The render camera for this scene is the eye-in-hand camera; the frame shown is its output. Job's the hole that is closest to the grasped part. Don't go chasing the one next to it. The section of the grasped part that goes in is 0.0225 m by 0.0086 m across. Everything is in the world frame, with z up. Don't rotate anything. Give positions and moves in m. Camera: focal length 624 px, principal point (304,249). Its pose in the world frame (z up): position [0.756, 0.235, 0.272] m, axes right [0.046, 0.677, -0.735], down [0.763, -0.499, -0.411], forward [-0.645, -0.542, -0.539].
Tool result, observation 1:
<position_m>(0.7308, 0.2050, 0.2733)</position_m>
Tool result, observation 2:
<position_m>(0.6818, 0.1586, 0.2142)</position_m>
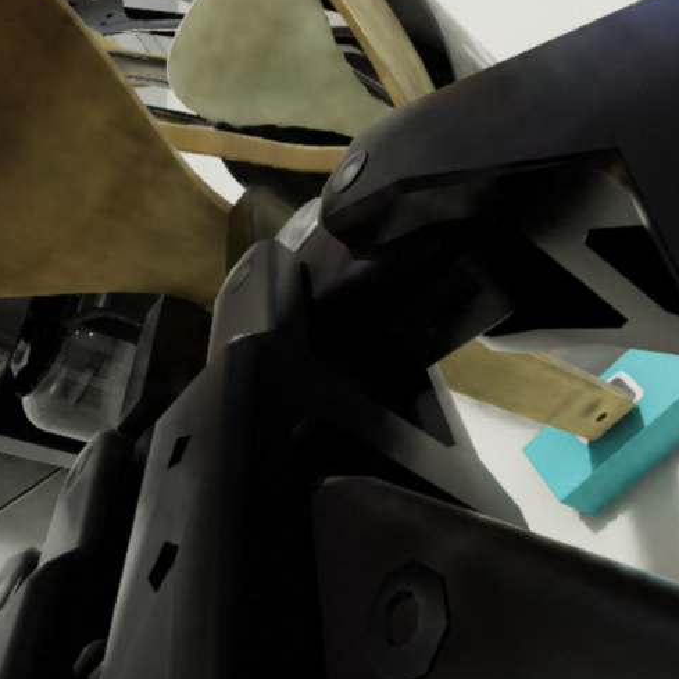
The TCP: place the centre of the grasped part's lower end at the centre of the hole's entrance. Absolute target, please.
(0.6773, 0.1572, 0.2129)

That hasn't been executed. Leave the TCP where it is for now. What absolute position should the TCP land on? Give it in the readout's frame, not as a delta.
(0.6818, 0.1586, 0.2142)

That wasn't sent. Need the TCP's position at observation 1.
(0.7308, 0.2050, 0.2733)
